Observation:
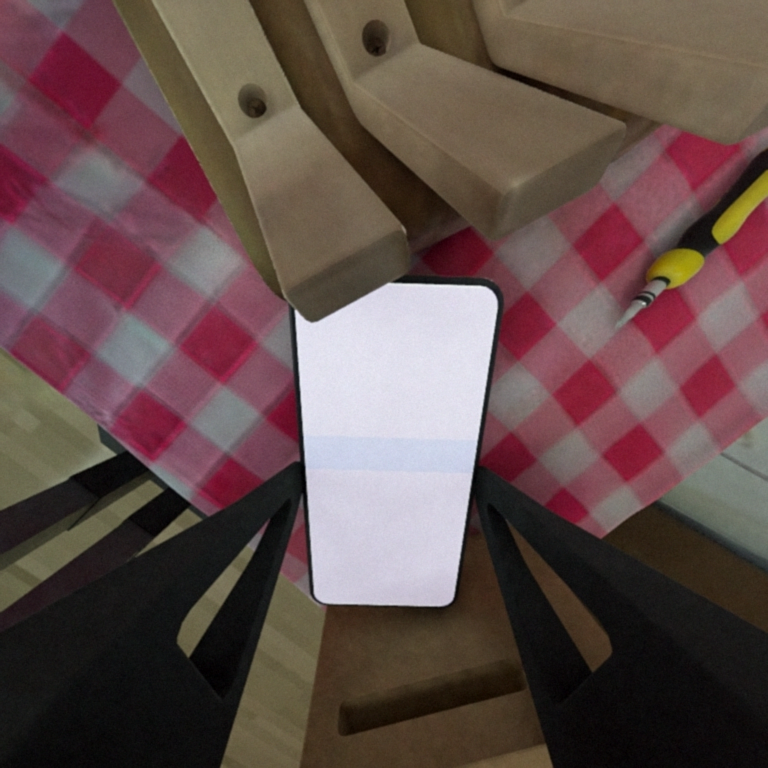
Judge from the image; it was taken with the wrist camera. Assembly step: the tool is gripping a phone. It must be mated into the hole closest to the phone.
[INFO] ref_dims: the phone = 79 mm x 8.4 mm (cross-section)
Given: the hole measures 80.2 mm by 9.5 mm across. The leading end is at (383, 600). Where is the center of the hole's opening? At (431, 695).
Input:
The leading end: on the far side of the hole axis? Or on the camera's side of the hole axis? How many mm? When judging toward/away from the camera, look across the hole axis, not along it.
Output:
35 mm to the far side

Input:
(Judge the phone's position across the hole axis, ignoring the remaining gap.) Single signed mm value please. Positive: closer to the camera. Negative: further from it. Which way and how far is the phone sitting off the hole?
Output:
-35

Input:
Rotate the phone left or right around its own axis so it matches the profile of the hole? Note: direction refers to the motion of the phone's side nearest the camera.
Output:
Right

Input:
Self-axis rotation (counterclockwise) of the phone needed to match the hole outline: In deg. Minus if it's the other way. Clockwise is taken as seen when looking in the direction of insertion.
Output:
4

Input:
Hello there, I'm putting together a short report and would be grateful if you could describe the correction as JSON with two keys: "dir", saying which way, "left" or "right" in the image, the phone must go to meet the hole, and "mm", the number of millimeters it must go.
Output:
{"dir": "right", "mm": 9}

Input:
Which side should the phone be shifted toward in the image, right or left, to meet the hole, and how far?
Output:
Right, 9 mm

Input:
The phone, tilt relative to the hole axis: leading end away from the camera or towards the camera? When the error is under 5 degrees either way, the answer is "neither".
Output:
Away

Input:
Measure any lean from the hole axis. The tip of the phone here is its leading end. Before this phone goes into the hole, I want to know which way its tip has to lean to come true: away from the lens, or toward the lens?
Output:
Toward the lens

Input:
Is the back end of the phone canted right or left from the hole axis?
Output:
Right

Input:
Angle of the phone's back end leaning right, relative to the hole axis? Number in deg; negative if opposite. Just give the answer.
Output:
14

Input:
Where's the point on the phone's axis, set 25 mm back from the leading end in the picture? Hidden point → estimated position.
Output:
(385, 565)

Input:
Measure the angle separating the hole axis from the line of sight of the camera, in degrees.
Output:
25

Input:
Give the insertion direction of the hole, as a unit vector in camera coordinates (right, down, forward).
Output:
[0.23, 0.95, 0.20]

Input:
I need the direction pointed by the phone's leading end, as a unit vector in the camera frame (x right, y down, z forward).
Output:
[-0.03, 0.97, 0.26]

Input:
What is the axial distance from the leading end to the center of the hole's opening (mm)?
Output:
10

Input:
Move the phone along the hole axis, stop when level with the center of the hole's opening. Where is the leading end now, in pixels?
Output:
(388, 614)
